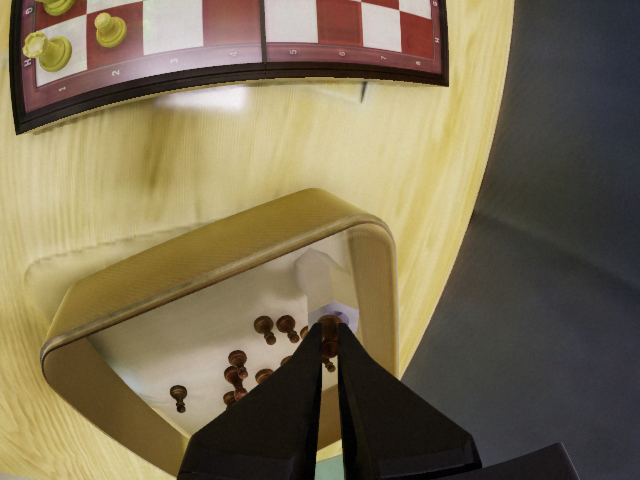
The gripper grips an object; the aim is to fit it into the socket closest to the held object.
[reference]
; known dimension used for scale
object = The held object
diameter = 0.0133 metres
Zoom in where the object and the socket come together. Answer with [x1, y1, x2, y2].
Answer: [260, 270, 390, 400]
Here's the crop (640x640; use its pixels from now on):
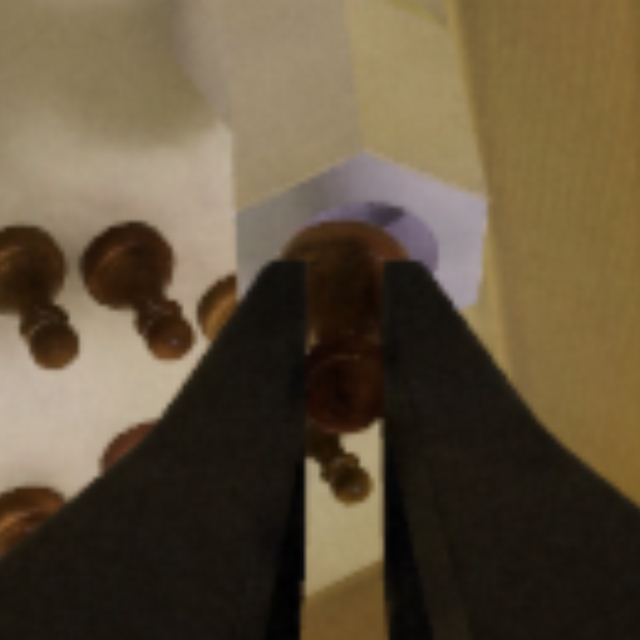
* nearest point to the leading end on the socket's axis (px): (370, 336)
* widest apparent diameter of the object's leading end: 146 px
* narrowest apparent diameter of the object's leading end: 121 px
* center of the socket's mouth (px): (360, 260)
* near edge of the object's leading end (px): (336, 216)
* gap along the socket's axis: 11 mm
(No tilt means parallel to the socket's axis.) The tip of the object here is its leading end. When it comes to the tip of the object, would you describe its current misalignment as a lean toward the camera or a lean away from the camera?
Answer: Away
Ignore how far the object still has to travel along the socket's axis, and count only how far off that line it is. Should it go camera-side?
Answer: No.
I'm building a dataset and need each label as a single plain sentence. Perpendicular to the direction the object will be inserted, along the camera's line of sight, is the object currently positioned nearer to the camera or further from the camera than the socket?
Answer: It is positioned nearer to the camera.
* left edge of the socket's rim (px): (282, 268)
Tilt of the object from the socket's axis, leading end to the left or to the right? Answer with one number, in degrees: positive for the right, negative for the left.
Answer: 3
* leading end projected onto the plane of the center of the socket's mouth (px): (335, 202)
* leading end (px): (343, 278)
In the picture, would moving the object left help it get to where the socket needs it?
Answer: No
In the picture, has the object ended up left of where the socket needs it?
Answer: Yes
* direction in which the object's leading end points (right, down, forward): [0.03, -0.27, 0.96]
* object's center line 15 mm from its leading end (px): (342, 376)
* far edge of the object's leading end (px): (348, 337)
